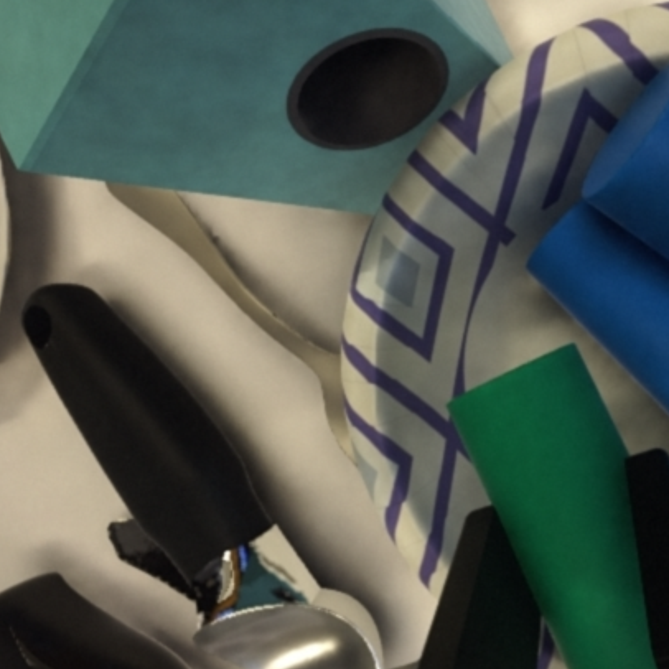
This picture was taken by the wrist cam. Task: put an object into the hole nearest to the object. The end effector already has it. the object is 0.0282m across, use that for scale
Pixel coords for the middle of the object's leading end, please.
(510, 372)

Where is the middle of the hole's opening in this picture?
(373, 98)

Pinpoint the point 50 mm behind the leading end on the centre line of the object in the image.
(622, 608)

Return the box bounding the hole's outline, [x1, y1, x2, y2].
[297, 37, 440, 145]

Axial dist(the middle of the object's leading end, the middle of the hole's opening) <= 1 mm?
no

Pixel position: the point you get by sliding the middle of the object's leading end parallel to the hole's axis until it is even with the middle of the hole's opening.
(375, 98)

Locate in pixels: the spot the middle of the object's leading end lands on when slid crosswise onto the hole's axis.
(507, 373)

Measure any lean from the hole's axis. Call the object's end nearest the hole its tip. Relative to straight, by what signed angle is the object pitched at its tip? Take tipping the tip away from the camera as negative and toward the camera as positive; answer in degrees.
-3.8°

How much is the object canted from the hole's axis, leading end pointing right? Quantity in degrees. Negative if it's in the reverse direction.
+0.7
